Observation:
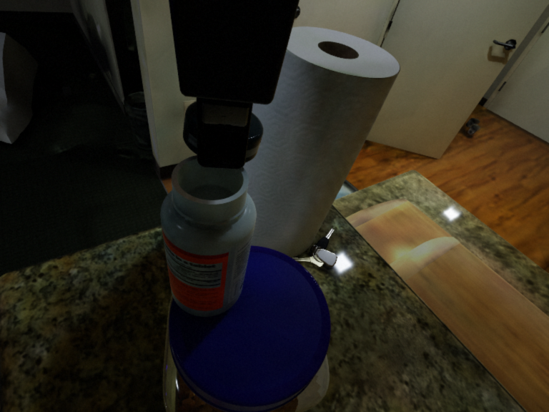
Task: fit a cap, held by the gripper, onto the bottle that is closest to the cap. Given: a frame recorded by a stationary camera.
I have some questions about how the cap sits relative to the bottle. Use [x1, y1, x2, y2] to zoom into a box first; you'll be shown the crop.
[150, 110, 300, 260]
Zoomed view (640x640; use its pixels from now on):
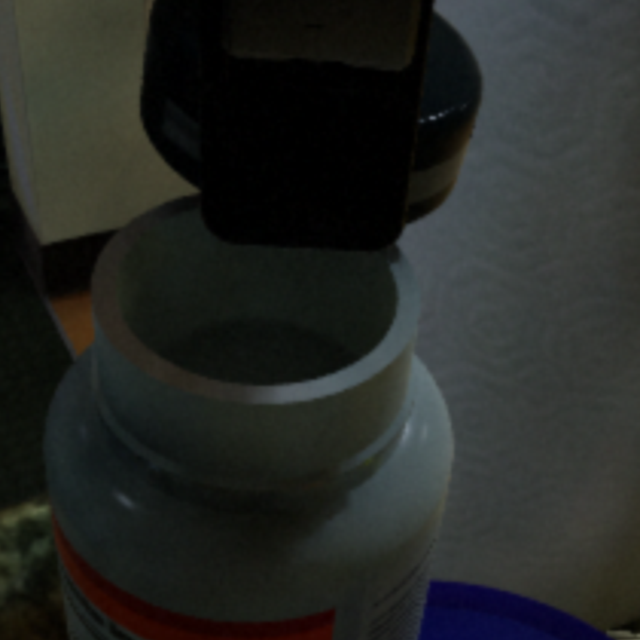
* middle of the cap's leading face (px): (304, 134)
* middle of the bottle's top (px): (260, 286)
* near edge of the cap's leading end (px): (301, 231)
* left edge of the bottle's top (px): (89, 275)
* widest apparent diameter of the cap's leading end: 325 px
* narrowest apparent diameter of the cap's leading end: 175 px
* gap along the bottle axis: 5.1 mm
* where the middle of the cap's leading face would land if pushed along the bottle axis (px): (302, 168)
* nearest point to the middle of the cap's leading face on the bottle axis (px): (261, 251)
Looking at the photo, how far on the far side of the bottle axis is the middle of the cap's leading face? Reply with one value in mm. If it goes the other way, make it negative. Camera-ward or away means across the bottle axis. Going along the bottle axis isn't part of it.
22.7
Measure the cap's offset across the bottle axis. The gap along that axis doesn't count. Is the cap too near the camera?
No
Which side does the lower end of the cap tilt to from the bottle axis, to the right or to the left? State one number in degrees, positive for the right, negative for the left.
-8
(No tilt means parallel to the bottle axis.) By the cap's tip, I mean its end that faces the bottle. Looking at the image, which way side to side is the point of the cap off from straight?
Left
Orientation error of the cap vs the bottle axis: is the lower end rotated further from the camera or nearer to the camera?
nearer
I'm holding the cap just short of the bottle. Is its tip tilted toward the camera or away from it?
Toward the camera.
